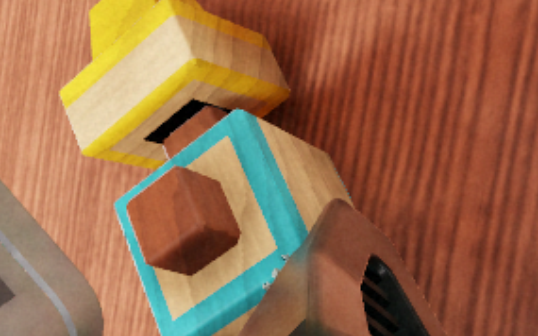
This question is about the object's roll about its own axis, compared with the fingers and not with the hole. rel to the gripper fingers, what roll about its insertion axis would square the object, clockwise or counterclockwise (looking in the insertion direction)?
counterclockwise
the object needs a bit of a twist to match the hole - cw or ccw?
ccw
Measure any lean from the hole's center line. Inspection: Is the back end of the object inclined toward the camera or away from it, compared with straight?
The back end is inclined 5° toward the camera.
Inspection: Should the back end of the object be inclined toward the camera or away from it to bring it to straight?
The back end should be inclined 5° away from the camera.
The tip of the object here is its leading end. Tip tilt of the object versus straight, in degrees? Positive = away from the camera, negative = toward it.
+5°
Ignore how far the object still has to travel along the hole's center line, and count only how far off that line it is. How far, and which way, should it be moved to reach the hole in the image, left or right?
1.9 mm left
